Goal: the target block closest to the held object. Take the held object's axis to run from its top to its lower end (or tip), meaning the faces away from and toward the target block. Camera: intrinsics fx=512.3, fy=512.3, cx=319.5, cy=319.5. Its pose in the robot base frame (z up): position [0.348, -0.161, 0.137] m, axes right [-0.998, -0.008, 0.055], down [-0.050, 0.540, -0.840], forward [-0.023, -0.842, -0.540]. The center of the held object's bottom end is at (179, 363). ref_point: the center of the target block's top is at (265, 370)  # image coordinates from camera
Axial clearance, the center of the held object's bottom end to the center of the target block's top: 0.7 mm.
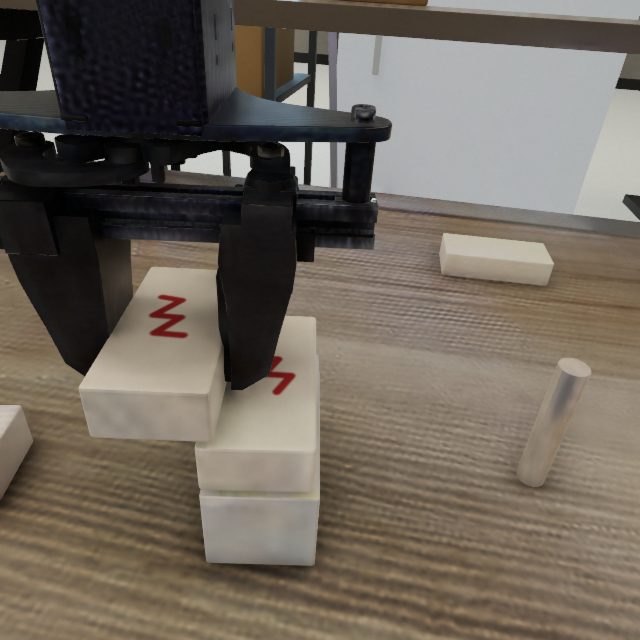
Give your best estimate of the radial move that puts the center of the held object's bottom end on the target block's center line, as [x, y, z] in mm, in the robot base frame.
[-24.4, 0.2, 0.0]

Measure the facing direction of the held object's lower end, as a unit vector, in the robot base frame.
[0.00, 0.01, -1.00]

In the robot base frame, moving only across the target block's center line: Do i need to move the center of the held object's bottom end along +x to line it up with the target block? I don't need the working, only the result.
No

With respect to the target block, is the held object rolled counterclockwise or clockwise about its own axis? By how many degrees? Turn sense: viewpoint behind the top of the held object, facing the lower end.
0 deg

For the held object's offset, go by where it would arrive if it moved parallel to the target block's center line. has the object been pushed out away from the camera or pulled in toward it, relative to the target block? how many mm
pushed out away from the camera, 5.1 mm

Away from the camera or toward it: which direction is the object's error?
Away from the camera.
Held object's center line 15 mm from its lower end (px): (174, 318)
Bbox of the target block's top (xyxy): [192, 311, 317, 452]
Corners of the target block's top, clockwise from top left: (229, 311), (317, 315), (317, 452), (192, 448)
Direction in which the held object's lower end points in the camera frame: [-0.06, 0.84, 0.53]
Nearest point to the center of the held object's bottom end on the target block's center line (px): (265, 368)
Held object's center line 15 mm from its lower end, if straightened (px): (174, 319)
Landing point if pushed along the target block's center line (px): (179, 365)
